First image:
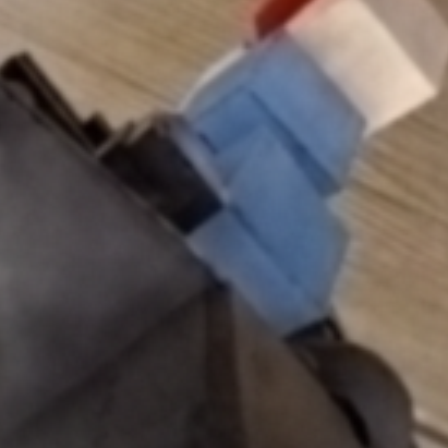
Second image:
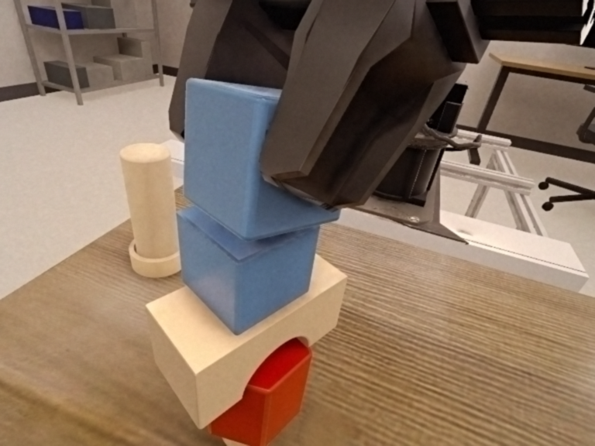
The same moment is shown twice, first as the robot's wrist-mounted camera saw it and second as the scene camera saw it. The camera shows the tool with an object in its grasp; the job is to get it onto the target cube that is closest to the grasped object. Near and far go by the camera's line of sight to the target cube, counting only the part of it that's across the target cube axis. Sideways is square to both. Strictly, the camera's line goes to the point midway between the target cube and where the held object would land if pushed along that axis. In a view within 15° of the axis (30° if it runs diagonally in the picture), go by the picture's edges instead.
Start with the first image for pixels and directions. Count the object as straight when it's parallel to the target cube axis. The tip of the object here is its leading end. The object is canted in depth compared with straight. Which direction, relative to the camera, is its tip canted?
Away from the camera

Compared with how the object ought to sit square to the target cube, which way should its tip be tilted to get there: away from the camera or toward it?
Toward it

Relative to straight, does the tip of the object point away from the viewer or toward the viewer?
away

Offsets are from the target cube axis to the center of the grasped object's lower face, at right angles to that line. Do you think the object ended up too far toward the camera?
No

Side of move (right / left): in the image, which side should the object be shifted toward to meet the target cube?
Left

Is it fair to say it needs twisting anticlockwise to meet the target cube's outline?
Yes

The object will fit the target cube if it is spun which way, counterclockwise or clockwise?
counterclockwise

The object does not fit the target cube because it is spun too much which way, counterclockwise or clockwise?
clockwise
